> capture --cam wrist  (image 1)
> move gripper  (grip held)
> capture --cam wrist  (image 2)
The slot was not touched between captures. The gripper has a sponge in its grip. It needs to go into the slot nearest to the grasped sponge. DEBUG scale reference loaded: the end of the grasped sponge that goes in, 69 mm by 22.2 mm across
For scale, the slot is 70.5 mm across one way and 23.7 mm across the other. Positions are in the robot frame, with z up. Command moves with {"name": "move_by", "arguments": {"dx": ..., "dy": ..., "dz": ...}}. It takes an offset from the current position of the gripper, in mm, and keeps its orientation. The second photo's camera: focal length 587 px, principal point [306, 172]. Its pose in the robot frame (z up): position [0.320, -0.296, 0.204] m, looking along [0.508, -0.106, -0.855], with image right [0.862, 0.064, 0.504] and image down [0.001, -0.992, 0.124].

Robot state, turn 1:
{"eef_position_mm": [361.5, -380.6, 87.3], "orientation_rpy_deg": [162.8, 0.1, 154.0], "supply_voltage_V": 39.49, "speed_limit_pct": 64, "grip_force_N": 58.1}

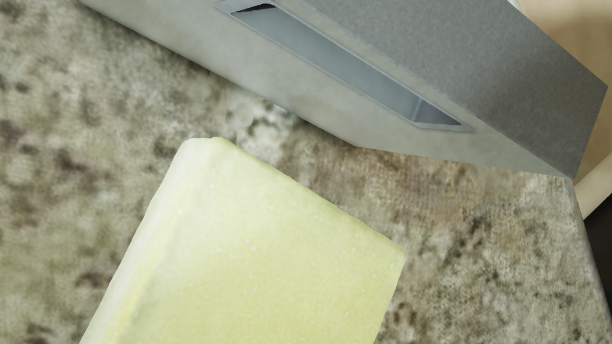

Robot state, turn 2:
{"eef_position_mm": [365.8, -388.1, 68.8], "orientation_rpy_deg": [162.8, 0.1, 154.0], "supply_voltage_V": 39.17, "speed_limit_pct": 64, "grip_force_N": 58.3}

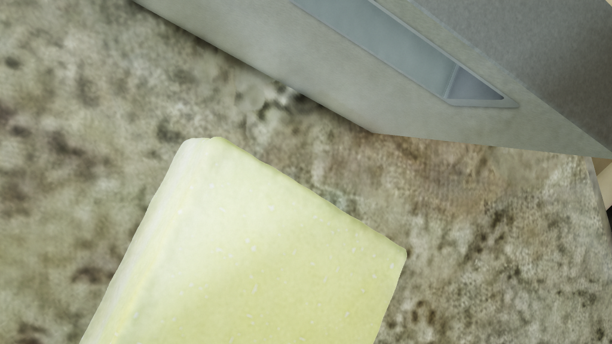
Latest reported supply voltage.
39.17 V
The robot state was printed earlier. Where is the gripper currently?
[365.8, -388.1, 68.8]
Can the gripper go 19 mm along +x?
{"name": "move_by", "arguments": {"dx": 19.0, "dy": 0.0, "dz": 0.0}}
